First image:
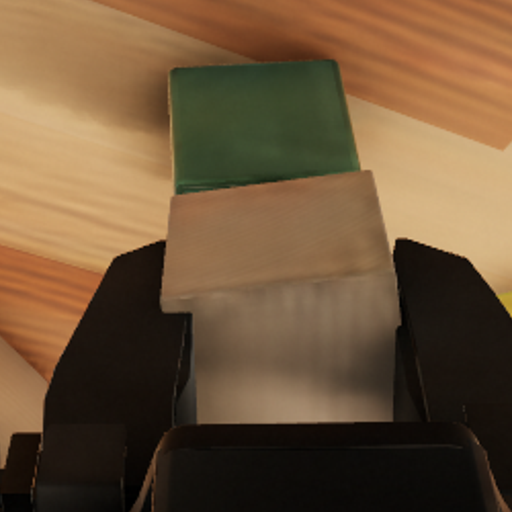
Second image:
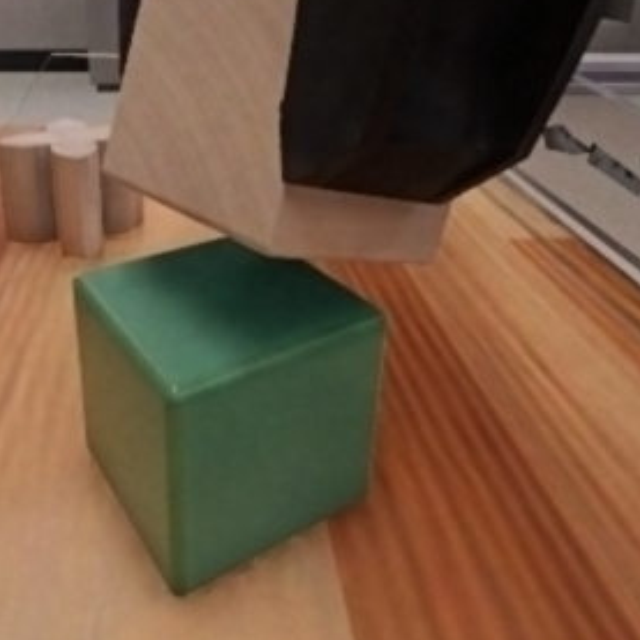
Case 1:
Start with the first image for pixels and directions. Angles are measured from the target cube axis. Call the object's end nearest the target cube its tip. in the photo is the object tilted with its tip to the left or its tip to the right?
right

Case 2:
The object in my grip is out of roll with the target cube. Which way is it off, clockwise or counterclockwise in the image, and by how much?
Counterclockwise, by 8°.

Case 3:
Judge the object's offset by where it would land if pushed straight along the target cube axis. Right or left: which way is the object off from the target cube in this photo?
It's off to the right.

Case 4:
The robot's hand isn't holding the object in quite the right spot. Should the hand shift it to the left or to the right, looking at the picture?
It should shift it to the left.

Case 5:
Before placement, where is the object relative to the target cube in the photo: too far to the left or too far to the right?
It's too far to the right.

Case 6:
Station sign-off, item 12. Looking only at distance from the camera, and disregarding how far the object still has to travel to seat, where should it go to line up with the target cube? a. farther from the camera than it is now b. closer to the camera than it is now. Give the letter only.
a

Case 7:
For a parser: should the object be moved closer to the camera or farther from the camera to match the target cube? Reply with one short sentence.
It should be moved farther from the camera.

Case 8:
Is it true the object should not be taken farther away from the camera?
No

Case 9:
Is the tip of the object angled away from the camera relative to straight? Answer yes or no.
yes

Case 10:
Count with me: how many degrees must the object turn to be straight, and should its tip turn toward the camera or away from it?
19 degrees, toward the camera.
